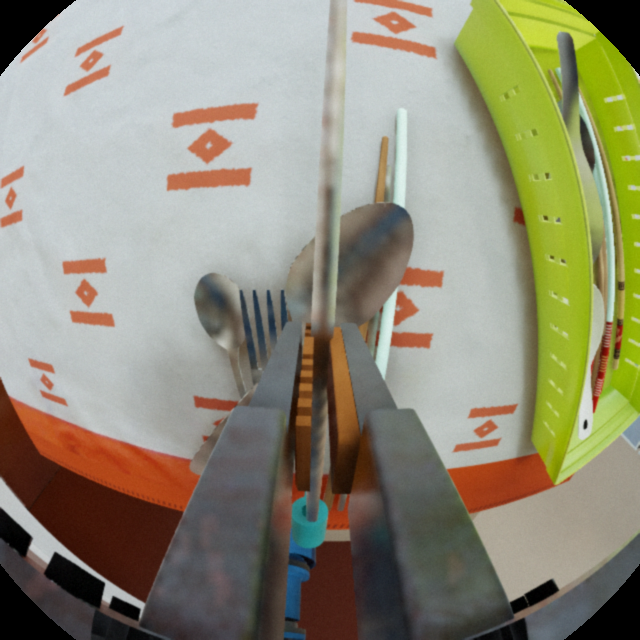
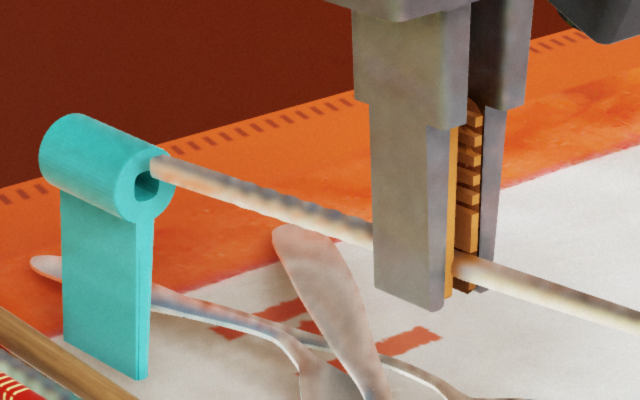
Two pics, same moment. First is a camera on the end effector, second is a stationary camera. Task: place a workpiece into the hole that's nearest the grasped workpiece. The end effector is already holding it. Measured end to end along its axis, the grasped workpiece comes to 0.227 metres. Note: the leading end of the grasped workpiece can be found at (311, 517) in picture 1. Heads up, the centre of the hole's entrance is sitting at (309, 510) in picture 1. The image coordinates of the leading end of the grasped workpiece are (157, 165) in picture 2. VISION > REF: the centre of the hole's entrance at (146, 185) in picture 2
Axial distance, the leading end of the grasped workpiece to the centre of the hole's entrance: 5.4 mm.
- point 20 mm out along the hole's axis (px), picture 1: (309, 489)
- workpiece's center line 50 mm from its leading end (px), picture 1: (315, 456)
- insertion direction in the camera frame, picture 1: [-0.04, 0.94, 0.35]
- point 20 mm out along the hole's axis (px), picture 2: (203, 211)
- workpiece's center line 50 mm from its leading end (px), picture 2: (306, 214)
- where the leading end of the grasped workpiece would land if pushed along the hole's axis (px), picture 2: (142, 158)
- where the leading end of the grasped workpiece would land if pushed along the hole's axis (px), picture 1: (311, 522)
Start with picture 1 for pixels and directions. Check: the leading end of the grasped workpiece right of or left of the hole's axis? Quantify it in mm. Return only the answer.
right, 1.3 mm
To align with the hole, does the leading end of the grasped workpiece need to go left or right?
left
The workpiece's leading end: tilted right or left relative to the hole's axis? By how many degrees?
left, 0.4°
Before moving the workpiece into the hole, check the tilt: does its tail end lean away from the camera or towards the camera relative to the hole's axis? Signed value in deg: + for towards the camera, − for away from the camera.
+4.8
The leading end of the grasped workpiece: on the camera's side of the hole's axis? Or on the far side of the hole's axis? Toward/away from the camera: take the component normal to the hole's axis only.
camera's side
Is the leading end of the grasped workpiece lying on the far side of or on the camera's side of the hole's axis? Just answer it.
camera's side
